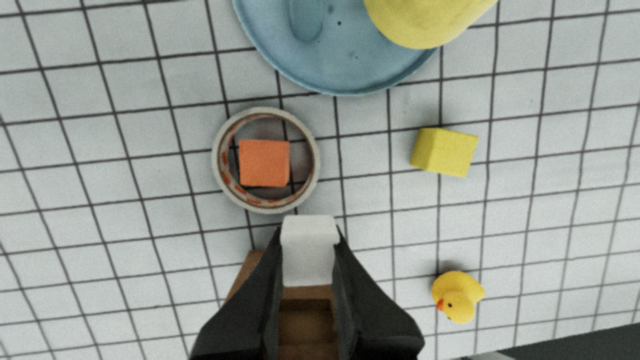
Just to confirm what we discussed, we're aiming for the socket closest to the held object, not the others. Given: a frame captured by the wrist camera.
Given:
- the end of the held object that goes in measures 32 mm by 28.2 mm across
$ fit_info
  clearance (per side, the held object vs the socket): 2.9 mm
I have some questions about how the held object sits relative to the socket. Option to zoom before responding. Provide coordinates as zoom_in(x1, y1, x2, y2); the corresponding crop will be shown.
zoom_in(240, 150, 450, 360)
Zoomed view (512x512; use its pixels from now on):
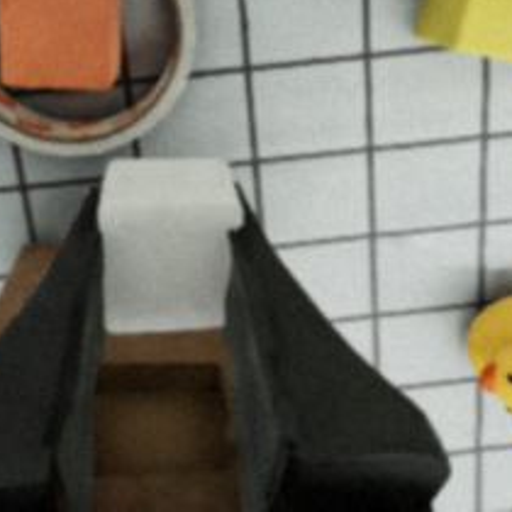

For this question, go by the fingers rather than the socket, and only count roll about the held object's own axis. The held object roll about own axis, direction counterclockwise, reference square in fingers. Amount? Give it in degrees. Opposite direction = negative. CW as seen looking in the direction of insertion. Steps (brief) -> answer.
Across its leading end, its midline runs from (109, 297) to (229, 292)
Square in the fingers, that would run from (109, 296) to (229, 292)
So it's rolled about 1° counterclockwise
=> 1

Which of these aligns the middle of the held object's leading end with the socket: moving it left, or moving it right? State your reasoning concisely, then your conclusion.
Leading end at (169, 294), socket at (156, 411)
Gap along the axis ≈ 30.5 mm
Pushed straight in, it lands at (169, 394)
Its miss has a component of 13.1 px right
Scale that way ≈ 3.77 px/mm
Offset = 13.1 / 3.77 = 3.5 mm
=> Left

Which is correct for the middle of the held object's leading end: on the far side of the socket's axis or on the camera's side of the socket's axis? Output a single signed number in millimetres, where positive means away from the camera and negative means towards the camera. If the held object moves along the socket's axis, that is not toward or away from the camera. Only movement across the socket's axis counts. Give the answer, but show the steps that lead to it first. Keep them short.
Leading end at (169, 294), socket at (156, 411)
Gap along the axis ≈ 30.5 mm
Pushed straight in, it lands at (169, 394)
Its miss has a component of 16.3 px away from the camera
Scale that way ≈ 3.12 px/mm
Offset = 16.3 / 3.12 = 5.2 mm
=> 5.2

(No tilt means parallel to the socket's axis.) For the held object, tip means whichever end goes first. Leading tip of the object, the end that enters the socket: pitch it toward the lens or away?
Toward the lens

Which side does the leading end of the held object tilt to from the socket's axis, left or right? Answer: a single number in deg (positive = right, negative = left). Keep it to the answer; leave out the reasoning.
1
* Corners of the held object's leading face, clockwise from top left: (113, 263), (223, 259), (237, 332), (103, 338)
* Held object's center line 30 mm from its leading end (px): (169, 189)
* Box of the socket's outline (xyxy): [71, 360, 236, 477]
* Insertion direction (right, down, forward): [-0.01, 0.98, 0.21]
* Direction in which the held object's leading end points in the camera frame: [-0.01, 0.96, 0.28]
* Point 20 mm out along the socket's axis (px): (156, 344)
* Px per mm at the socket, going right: 3.9
